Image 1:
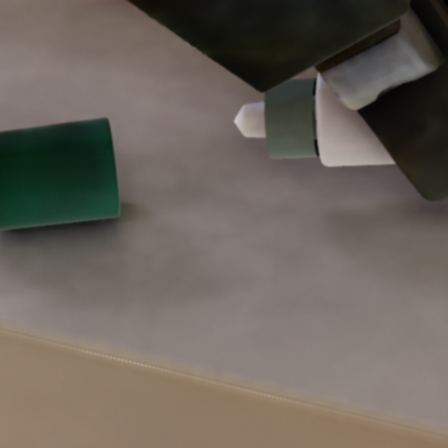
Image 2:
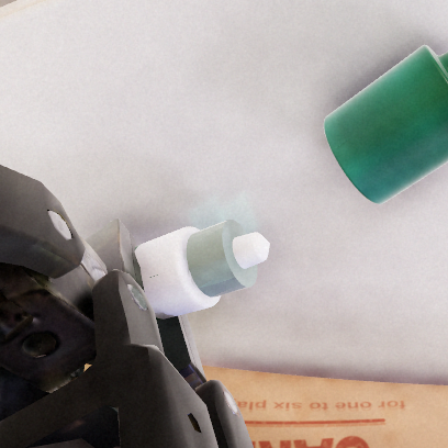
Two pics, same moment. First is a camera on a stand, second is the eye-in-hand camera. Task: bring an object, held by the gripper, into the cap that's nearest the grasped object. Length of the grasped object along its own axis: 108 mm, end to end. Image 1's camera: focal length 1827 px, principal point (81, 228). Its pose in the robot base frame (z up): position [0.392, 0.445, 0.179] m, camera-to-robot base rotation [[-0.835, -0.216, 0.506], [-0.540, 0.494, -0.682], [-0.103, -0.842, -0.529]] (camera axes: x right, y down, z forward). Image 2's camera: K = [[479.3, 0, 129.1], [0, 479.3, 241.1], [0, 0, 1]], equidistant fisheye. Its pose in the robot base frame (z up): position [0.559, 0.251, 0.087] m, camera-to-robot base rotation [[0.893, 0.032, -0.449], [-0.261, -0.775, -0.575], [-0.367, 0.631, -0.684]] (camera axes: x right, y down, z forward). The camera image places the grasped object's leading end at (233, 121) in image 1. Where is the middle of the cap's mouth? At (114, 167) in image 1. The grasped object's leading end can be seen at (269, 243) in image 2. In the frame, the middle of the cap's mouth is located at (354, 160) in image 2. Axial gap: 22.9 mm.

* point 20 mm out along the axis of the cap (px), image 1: (221, 153)
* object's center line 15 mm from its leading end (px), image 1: (315, 117)
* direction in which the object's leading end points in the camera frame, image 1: [-0.97, 0.03, 0.24]
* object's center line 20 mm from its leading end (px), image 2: (187, 270)
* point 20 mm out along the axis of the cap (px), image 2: (275, 212)
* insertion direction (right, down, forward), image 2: [0.55, -0.44, -0.71]
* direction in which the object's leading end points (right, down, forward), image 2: [0.74, -0.29, -0.60]
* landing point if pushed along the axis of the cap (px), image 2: (363, 185)
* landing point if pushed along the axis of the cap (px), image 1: (110, 136)
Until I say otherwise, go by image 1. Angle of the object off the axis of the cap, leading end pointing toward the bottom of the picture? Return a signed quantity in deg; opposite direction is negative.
-5
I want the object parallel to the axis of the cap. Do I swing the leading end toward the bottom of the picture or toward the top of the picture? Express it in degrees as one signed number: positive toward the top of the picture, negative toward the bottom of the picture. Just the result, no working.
-5
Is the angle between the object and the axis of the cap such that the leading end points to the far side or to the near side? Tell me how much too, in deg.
14 deg to the far side
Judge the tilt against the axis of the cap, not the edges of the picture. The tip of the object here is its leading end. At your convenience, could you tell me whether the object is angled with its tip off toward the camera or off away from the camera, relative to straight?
Away
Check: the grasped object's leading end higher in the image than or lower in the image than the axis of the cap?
higher
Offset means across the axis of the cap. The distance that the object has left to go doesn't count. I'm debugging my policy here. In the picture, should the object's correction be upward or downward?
Downward
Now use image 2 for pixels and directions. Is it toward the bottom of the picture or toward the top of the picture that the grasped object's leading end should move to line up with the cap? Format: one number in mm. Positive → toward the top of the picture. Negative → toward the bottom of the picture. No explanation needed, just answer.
5
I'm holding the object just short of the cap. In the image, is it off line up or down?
down
